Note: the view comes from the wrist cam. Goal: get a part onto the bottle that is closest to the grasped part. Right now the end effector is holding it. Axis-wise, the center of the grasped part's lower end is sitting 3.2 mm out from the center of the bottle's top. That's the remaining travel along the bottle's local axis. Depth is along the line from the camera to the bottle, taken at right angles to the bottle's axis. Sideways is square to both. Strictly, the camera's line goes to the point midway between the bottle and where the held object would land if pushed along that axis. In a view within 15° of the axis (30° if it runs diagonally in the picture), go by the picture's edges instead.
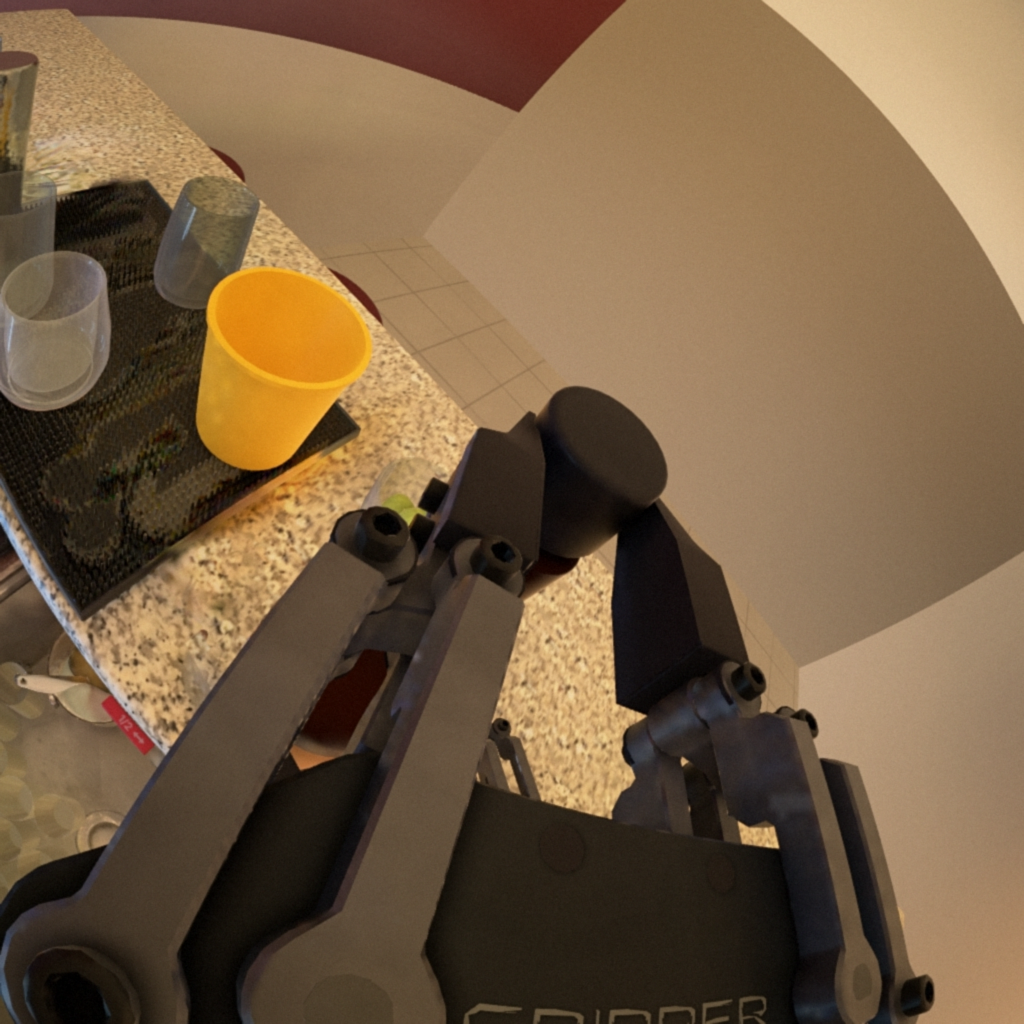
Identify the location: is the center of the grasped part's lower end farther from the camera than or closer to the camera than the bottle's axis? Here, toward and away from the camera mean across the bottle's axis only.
Farther
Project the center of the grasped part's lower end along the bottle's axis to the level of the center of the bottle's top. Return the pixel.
[545, 507]
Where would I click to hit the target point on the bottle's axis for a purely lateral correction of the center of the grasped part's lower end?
[549, 512]
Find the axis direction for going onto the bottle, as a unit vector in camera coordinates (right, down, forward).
[-0.61, 0.49, 0.63]
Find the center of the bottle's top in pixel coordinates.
[540, 519]
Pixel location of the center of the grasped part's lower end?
[554, 500]
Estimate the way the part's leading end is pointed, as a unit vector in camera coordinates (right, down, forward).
[-0.47, 0.54, 0.70]
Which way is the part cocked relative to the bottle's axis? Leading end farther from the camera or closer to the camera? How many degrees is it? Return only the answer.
Farther, 6 deg
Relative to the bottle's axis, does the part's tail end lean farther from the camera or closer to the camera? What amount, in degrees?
Closer, 6 deg
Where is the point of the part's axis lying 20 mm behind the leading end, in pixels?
[603, 448]
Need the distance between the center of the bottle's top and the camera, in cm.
12.0 cm
